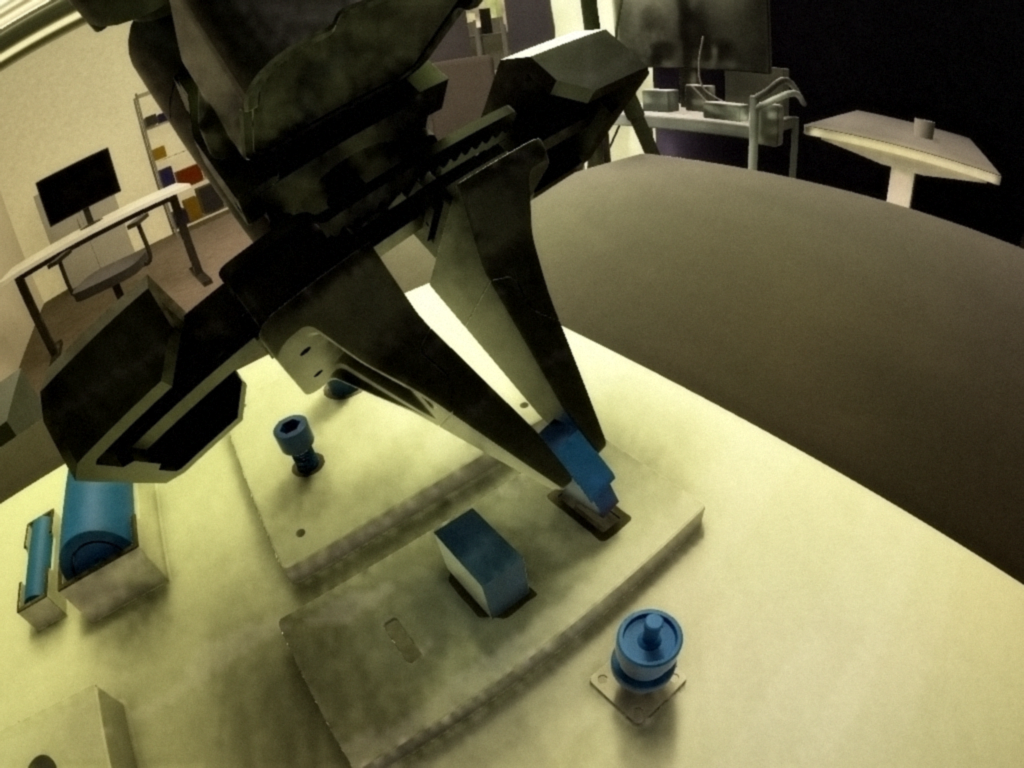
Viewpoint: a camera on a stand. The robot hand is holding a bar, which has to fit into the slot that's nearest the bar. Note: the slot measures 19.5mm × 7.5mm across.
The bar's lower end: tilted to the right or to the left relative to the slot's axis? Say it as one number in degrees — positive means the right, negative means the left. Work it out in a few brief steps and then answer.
Lower end at (589, 497)
20 mm back along its center line: (563, 450)
If it were straight, that would be at (588, 446)
The difference has a component of 25.7 px to the left
At about 3.84 px/mm, that's 25.7 / 3.84 = 6.7 mm
Its rear end leans asin(6.7 / 20) = 20° that way, so its lower end points to the right
Final answer: 20
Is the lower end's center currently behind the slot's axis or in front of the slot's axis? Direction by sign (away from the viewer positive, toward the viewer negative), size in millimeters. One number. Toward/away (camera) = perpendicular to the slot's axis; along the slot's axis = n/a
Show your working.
Lower end at (589, 497), slot at (588, 507)
Gap along the axis ≈ 3.8 mm
Pushed straight in, it lands at (589, 505)
Its miss has a component of 1.6 px away from the viewer
Scale that way ≈ 2.62 px/mm
Offset = 1.6 / 2.62 = 0.6 mm
Final answer: 0.6
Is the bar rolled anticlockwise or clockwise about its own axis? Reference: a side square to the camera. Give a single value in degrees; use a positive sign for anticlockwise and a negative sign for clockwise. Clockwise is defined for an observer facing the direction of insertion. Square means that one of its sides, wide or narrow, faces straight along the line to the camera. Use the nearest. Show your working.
Across its lower end, its midline runs from (581, 505) to (596, 489)
Square to the camera, that would run from (579, 502) to (599, 491)
So it's rolled about 23° anticlockwise
Final answer: 23
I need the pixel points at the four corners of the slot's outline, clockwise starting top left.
(556, 496), (575, 483), (621, 518), (602, 533)
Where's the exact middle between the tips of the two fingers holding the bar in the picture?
(581, 466)
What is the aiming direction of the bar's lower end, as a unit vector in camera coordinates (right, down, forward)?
[0.44, 0.75, 0.50]
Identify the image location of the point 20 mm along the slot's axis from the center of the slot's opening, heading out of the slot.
(587, 458)
